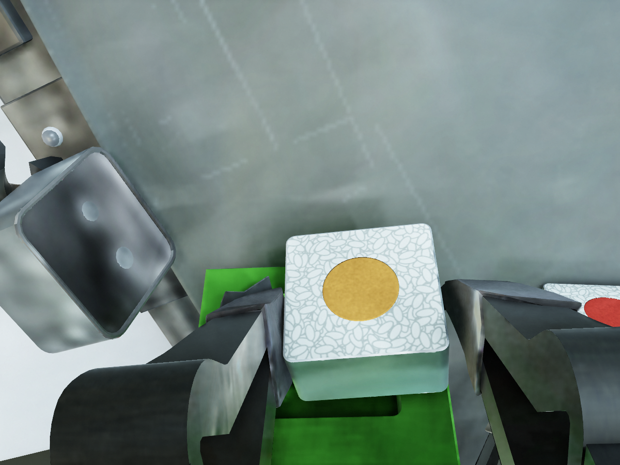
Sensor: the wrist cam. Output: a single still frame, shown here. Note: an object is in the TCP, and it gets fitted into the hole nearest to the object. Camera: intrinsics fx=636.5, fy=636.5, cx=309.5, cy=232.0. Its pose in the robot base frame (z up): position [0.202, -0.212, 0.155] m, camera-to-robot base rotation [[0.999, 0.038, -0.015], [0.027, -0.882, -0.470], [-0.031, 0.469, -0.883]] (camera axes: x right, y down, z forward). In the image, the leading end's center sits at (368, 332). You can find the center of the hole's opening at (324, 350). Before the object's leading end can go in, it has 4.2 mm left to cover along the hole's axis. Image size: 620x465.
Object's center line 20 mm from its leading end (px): (361, 290)
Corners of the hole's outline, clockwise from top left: (257, 294), (390, 290), (402, 415), (248, 419)
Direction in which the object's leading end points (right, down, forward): [0.15, 0.63, 0.76]
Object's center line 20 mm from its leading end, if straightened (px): (369, 289)

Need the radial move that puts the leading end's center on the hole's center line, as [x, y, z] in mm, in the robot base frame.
[-11.7, -2.0, 2.5]

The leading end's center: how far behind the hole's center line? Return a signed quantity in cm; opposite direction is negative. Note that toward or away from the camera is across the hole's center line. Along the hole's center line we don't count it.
0.27

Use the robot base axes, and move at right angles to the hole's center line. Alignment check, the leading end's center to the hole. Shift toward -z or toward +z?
+z

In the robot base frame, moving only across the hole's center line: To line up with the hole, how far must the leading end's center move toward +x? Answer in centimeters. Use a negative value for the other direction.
-1.17

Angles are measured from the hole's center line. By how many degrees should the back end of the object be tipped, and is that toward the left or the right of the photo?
5°, toward the right.

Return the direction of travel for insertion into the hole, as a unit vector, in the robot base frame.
[0.07, -0.92, -0.38]

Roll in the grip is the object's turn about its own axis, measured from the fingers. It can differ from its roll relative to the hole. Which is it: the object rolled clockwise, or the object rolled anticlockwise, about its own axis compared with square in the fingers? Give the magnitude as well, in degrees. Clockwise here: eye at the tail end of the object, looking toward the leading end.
0°
